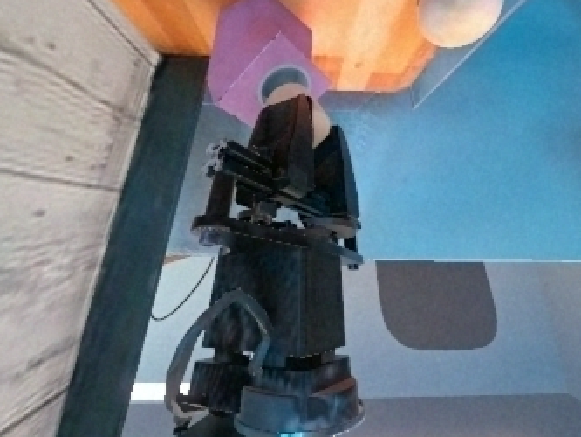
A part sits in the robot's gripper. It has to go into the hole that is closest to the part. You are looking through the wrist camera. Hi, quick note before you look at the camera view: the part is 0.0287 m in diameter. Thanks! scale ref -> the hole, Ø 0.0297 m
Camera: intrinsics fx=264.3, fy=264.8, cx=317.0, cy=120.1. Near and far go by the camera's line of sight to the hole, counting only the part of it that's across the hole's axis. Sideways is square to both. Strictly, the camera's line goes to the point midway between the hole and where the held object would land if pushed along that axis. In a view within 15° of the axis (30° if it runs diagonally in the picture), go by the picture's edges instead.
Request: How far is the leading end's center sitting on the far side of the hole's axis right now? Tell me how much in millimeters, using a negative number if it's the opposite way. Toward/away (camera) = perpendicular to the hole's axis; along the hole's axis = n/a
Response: 6.1
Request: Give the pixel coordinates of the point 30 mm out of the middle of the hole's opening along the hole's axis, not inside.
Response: (304, 117)
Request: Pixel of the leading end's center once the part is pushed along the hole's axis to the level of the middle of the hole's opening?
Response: (286, 100)
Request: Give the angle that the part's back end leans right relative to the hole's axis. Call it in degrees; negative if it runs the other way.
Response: -1
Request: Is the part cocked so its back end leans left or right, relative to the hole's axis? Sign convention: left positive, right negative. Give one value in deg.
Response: 1
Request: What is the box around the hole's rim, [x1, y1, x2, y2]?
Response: [261, 67, 308, 111]
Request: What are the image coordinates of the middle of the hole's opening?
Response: (285, 90)
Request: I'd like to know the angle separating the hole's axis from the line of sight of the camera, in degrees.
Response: 34 degrees
